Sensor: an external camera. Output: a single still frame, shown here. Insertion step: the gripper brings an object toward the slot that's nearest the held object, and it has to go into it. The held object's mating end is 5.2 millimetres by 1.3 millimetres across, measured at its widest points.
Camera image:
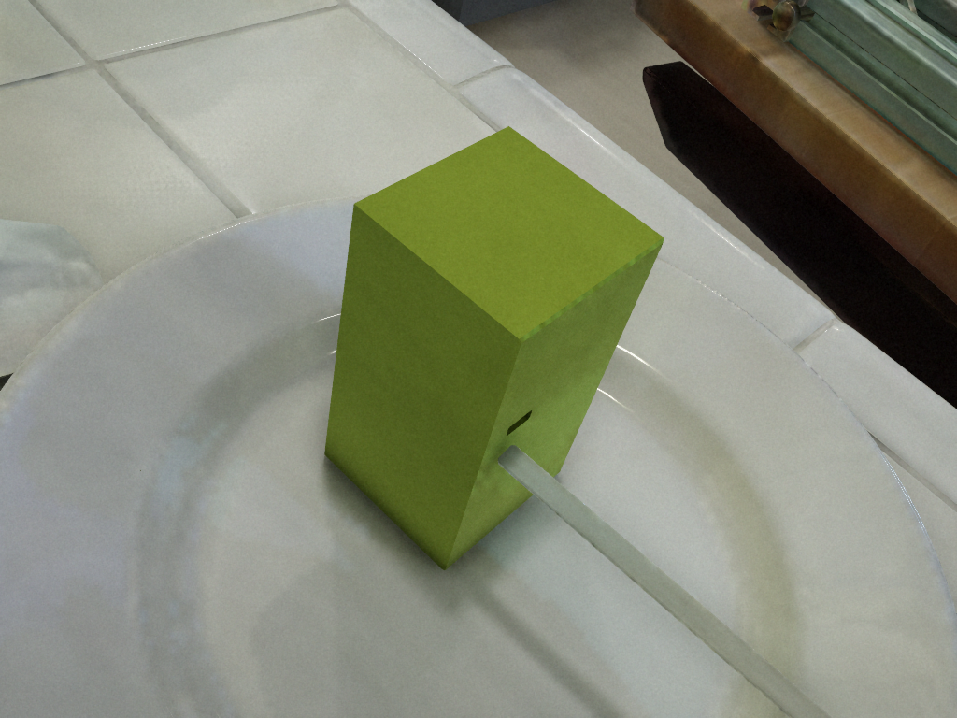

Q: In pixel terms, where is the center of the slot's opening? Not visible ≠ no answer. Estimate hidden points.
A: (519, 423)
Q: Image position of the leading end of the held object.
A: (504, 452)
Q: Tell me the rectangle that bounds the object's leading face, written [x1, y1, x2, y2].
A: [495, 442, 513, 462]
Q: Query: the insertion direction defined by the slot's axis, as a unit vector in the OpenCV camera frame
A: [-0.72, -0.61, 0.34]
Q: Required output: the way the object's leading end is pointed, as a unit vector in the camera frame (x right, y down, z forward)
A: [-0.72, -0.61, 0.33]
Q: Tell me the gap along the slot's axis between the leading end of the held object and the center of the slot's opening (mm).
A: 1 mm
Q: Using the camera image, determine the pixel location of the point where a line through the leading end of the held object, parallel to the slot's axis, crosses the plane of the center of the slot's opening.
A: (499, 448)
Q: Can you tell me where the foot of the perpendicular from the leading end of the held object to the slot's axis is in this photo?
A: (524, 427)
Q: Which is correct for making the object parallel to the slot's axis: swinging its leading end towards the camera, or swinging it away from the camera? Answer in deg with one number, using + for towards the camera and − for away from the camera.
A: -1
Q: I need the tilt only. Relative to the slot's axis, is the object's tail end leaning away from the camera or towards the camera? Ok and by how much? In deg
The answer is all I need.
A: away, 1°
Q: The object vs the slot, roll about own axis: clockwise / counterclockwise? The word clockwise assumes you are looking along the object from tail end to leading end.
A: counterclockwise
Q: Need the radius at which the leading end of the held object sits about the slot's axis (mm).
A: 6 mm
